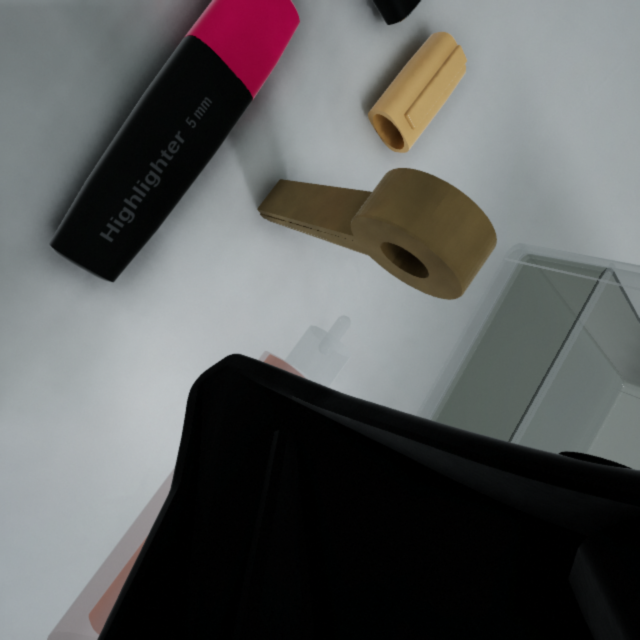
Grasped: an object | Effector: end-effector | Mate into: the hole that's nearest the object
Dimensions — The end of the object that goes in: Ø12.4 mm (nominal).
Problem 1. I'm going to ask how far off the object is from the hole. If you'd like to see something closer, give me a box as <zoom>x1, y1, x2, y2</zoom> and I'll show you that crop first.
<zoom>270, 170, 540, 440</zoom>
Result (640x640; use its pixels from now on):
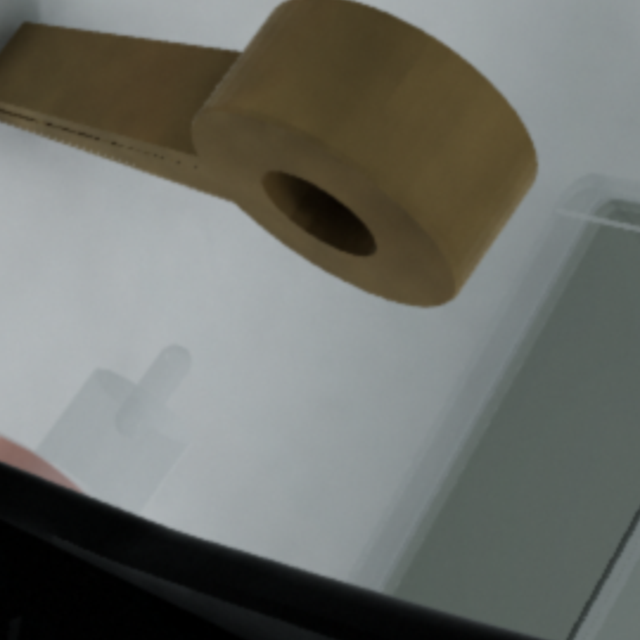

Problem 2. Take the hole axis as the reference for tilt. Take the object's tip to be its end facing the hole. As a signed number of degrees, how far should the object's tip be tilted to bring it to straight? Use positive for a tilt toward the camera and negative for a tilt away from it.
+8.2°

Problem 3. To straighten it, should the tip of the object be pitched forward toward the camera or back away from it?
The tip should be pitched forward toward the camera.

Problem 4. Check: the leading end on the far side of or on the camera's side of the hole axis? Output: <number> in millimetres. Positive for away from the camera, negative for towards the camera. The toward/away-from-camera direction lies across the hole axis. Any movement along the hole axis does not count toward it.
-3.6

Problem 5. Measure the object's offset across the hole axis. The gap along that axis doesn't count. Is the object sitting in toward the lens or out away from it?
in

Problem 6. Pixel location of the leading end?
(184, 348)

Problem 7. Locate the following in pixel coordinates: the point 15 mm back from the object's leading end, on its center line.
(100, 462)

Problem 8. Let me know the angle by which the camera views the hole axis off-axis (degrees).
71.4°

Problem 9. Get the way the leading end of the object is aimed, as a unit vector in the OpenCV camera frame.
[0.58, -0.77, 0.26]

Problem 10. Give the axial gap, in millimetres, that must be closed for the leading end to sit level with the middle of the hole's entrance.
21.3 mm

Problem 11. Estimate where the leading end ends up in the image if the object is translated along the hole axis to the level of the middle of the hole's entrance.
(299, 188)

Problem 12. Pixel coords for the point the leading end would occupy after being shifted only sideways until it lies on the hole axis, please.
(206, 370)

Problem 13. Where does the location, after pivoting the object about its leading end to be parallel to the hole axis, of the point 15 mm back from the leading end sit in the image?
(100, 465)
